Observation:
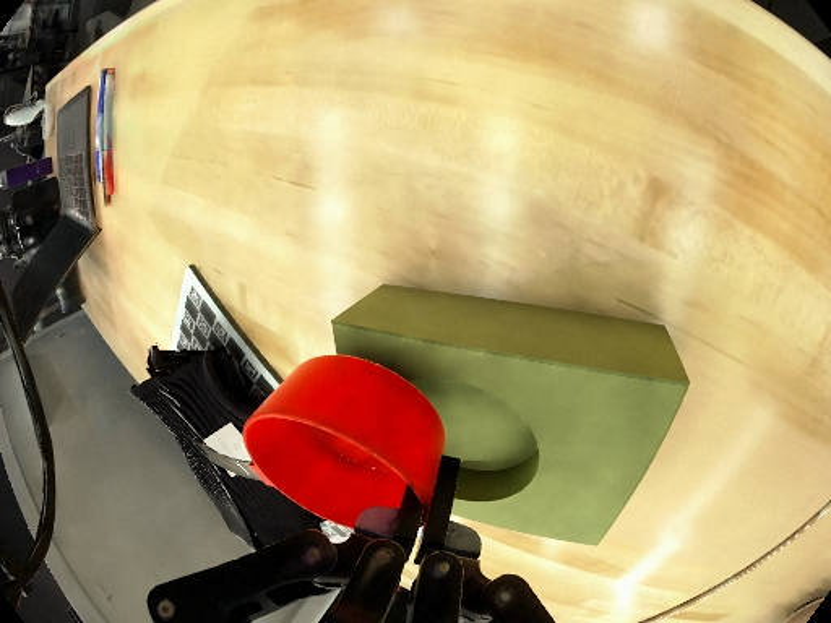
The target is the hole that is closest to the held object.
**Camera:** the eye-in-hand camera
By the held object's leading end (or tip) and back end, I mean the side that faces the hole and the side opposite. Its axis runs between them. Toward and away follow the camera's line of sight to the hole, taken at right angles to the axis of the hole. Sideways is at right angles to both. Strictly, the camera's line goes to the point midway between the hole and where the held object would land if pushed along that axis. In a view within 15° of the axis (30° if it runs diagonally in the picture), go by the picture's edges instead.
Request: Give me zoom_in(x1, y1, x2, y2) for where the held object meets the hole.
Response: zoom_in(150, 140, 600, 590)
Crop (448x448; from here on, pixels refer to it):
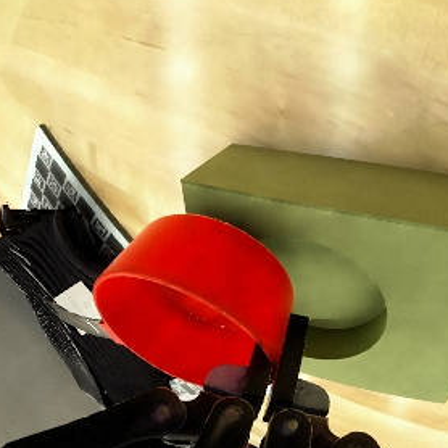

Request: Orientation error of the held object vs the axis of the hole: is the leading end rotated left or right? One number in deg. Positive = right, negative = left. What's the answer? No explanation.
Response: -9

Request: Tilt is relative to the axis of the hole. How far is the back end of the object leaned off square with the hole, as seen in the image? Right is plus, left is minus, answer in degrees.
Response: 9°

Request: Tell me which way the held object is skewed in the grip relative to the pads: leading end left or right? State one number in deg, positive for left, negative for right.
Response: -3

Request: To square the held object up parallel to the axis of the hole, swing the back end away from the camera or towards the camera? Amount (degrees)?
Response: 1° towards

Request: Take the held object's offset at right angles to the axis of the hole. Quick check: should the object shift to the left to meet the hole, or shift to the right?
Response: It should shift to the right.
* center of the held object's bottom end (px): (213, 278)
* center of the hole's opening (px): (301, 307)
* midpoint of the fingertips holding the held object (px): (283, 327)
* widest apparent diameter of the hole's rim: 169 px
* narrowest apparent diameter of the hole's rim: 112 px
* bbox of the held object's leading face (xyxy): [142, 211, 293, 327]
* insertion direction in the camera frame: [0.41, -0.40, 0.82]
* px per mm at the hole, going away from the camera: 1.5
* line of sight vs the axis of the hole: 50°
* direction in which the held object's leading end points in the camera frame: [0.27, -0.49, 0.83]
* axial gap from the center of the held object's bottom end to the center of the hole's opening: 8.8 mm
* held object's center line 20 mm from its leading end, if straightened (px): (186, 309)
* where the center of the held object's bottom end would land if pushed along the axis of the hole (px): (223, 265)
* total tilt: 9°
